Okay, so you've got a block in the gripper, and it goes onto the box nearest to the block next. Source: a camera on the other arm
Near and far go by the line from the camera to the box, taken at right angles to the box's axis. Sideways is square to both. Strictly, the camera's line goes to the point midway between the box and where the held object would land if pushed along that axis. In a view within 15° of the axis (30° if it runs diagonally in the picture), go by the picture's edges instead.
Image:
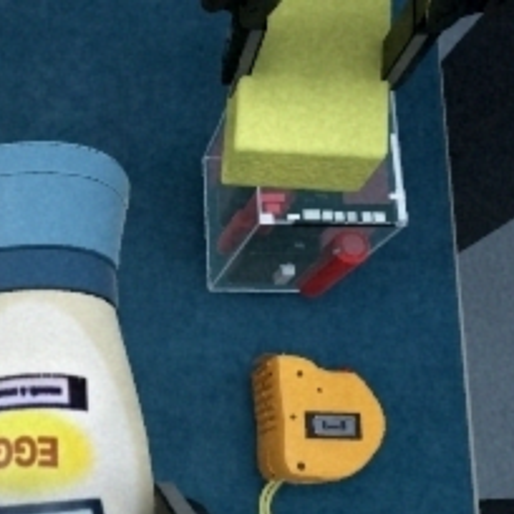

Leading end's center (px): [292, 109]
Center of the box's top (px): [327, 138]
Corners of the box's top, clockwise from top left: [249, 52], [391, 56], [409, 228], [259, 226]
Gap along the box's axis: 4.4 mm
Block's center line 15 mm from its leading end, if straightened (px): [307, 85]
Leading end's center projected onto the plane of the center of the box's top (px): [288, 116]
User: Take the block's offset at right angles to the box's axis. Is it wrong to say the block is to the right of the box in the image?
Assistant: Yes
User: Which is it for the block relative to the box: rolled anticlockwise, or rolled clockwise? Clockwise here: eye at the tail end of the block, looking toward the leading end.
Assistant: Clockwise
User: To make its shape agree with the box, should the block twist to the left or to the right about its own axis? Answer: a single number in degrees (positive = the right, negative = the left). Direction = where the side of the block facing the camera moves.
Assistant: 7
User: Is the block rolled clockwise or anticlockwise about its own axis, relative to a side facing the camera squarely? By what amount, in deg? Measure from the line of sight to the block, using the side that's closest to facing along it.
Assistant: Anticlockwise, 19°
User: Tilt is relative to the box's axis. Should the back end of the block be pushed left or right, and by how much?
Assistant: Right, 6°
